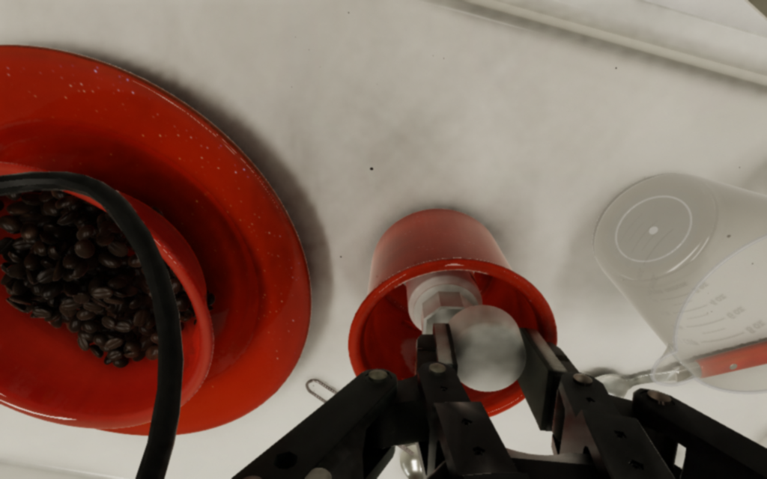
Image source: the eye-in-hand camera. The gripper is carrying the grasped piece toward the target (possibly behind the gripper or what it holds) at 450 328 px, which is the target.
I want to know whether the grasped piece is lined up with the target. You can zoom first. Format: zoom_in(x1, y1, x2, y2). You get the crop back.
zoom_in(400, 220, 580, 400)
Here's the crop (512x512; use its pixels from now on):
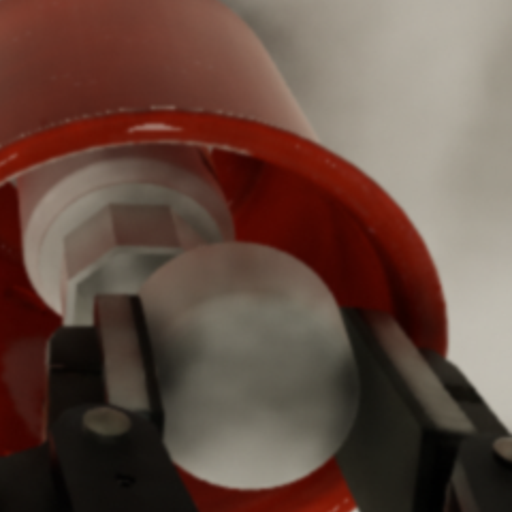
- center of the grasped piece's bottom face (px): [232, 342]
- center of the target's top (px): [142, 309]
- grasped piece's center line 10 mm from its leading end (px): [243, 378]
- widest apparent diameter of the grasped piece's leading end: 221 px
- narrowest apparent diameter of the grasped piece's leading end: 194 px
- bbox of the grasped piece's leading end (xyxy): [123, 242, 342, 437]
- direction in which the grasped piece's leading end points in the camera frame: [0.09, -0.25, 0.96]
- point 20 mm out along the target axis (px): [160, 396]
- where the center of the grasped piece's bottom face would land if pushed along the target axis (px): [213, 282]
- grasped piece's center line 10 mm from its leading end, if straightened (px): [246, 389]

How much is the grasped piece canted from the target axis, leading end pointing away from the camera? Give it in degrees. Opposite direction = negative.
+11

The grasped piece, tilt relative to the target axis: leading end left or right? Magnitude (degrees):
0°

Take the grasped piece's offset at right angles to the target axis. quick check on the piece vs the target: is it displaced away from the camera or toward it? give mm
toward the camera, 2.3 mm

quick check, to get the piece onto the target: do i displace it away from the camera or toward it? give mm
away from the camera, 2.3 mm
